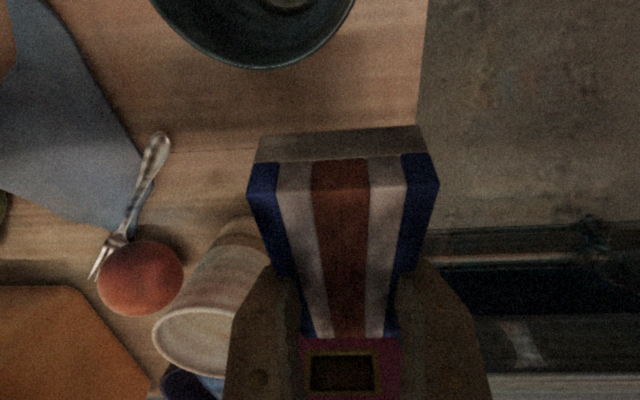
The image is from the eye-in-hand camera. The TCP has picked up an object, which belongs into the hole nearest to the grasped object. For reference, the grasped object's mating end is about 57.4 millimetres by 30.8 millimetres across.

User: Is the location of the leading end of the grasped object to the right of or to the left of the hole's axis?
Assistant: Right
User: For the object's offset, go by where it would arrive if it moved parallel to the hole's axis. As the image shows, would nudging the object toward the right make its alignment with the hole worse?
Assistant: Yes
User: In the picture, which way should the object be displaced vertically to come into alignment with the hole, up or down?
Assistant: Down
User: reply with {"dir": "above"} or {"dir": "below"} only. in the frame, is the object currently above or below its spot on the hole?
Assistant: {"dir": "above"}
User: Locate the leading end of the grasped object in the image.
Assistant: [348, 313]
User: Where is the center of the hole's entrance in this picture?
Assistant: [341, 370]
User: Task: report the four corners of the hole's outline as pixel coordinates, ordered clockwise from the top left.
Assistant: [311, 352], [371, 351], [375, 391], [309, 391]
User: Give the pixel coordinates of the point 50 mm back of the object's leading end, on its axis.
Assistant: [346, 273]
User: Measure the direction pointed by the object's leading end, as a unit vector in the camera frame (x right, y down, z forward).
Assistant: [0.09, 0.68, 0.73]
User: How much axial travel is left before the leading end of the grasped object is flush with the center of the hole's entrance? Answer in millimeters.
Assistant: Unclear when looking along the axis: roughly 116 to 150 mm. A side view would settle it.
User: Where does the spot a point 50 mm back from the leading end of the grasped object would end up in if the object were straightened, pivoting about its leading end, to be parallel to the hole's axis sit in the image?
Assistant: [345, 273]
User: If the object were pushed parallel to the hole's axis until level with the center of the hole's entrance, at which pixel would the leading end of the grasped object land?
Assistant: [352, 368]
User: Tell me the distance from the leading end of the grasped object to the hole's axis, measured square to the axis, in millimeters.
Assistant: 11 mm
